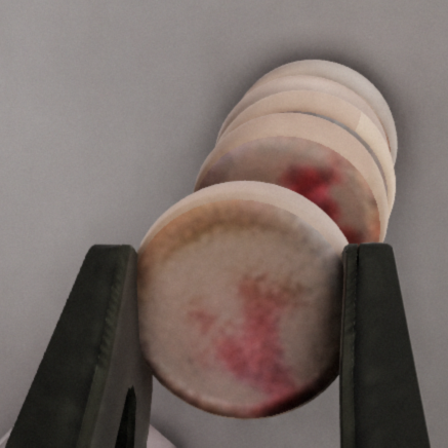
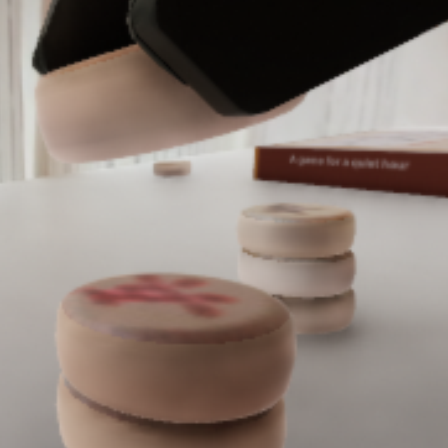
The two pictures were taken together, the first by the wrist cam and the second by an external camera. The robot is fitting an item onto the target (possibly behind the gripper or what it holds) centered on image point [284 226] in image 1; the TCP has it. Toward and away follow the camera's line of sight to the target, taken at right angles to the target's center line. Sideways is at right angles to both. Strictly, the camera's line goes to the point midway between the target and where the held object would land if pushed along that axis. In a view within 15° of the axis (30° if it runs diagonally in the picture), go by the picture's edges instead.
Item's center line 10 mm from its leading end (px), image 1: [239, 312]
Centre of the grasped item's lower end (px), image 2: [170, 134]

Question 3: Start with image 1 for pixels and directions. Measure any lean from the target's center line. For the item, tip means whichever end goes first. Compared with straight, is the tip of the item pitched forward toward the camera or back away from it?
The tip is pitched back away from the camera.
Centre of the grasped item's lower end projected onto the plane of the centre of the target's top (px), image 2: [167, 304]
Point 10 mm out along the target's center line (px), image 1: [275, 258]
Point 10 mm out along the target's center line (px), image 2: [169, 218]
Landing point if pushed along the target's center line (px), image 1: [270, 219]
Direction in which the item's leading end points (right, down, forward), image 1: [0.17, -0.17, 0.97]
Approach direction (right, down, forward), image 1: [0.20, -0.35, 0.91]
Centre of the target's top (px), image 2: [167, 298]

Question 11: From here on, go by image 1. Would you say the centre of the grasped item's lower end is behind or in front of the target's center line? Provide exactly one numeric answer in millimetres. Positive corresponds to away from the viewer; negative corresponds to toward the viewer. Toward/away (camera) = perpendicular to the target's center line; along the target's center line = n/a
-0.4
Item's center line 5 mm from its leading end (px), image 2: [161, 89]
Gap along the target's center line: 19.8 mm
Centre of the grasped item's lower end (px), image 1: [248, 286]
